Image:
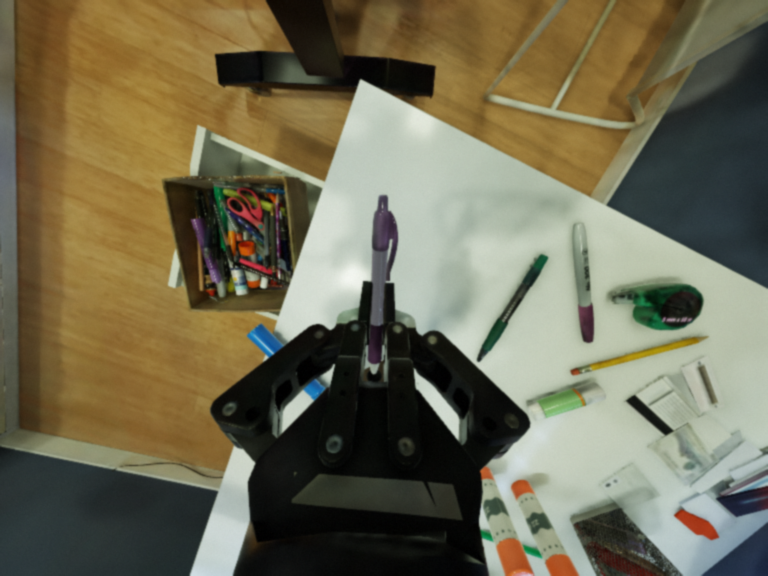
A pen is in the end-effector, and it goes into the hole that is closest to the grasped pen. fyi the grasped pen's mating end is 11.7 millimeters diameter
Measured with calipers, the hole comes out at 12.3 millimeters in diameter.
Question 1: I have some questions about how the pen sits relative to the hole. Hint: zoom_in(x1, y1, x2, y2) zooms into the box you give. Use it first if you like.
zoom_in(320, 320, 420, 420)
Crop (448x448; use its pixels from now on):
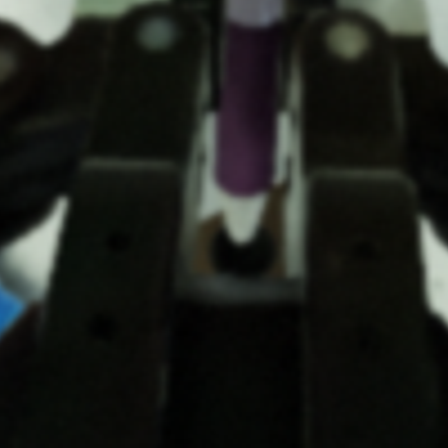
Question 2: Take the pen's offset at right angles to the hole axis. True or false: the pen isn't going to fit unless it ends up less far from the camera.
False
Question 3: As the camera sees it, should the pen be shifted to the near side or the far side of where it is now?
the far side
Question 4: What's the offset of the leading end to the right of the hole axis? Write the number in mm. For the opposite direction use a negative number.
0
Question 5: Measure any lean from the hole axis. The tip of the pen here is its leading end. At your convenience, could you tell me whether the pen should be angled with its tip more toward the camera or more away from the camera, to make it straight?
Away
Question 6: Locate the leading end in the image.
(241, 235)
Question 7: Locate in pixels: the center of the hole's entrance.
(242, 250)
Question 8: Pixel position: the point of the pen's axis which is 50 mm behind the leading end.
(252, 22)
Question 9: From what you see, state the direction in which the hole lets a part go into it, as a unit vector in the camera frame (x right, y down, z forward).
[-0.05, 0.75, 0.66]
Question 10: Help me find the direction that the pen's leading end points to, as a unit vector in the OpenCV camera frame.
[-0.06, 0.87, 0.49]
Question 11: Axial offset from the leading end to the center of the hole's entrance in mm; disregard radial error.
15 mm
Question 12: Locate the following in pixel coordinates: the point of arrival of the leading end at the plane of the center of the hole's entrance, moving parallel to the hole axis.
(239, 275)
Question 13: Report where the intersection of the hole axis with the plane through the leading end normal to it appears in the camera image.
(244, 210)
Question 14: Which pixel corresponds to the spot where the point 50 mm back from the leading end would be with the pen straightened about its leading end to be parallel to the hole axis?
(248, 69)
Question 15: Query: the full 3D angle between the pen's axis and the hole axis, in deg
12.3°
